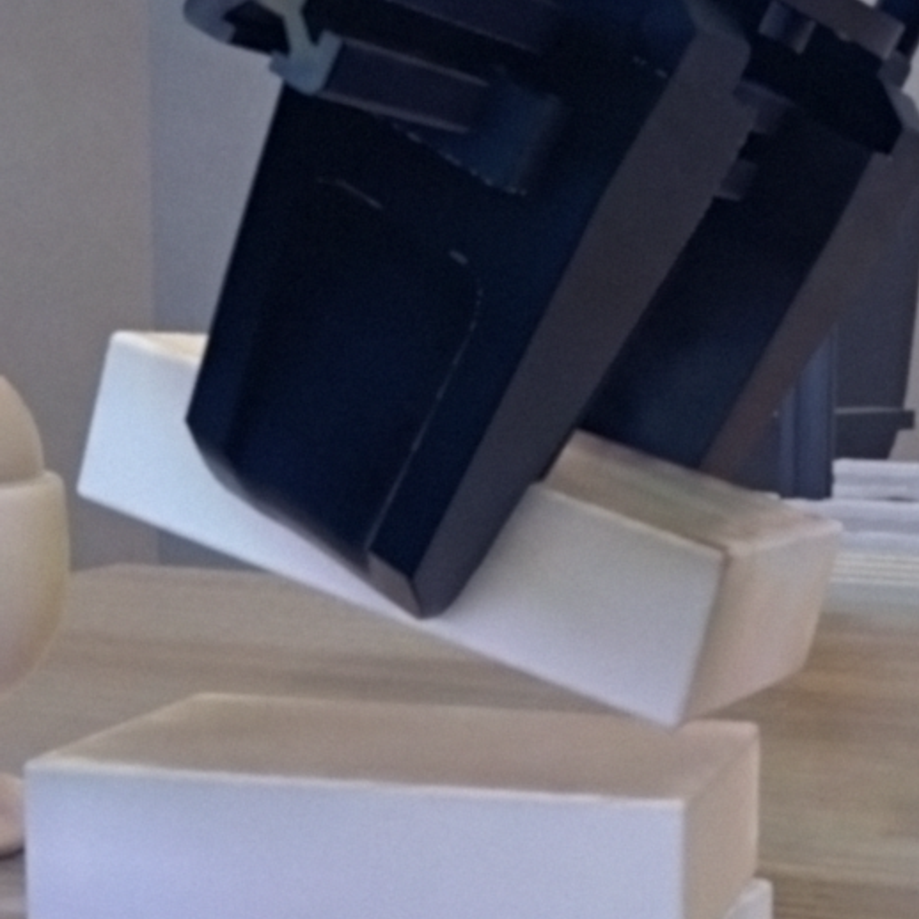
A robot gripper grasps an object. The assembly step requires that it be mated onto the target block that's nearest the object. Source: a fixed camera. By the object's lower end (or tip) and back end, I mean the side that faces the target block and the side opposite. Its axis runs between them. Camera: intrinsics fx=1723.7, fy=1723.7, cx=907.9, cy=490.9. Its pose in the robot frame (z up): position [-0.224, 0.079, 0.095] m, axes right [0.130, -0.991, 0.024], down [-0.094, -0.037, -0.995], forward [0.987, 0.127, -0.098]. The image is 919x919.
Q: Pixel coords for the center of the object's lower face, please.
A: (452, 588)
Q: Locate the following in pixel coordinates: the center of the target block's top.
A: (414, 739)
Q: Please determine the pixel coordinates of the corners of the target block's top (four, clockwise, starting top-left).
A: (13, 761), (197, 690), (763, 721), (687, 802)
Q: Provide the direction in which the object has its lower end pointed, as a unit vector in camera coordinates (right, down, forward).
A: [-0.28, 0.95, 0.15]
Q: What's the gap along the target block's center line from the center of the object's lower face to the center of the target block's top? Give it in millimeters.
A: 14.5 mm
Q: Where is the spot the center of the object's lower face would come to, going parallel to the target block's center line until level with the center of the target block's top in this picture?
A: (452, 745)
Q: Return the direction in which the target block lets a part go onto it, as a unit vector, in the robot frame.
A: [0.00, 0.00, -1.00]
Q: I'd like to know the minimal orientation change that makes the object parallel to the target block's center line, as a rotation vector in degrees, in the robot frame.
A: [-15, 1, 0]
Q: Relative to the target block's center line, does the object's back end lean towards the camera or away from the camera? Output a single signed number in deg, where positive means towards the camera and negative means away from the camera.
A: 7
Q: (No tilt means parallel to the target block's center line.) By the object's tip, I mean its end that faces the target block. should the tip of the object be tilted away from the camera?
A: no
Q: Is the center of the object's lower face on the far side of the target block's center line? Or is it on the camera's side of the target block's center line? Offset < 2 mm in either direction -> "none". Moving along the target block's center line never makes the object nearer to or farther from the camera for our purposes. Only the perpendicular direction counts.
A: camera's side
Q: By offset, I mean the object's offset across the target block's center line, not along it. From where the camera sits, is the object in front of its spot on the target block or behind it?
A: in front
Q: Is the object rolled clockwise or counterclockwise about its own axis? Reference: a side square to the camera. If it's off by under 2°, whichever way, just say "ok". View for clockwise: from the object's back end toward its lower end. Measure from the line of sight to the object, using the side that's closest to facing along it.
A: clockwise
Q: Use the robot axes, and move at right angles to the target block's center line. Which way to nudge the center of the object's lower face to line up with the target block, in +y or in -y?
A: +y
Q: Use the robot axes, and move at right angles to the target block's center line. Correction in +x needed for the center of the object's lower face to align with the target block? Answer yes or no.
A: yes
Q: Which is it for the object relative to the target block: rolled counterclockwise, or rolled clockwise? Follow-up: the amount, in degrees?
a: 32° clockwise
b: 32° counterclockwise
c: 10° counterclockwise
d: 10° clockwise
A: d
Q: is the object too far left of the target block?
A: no
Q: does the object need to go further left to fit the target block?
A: yes
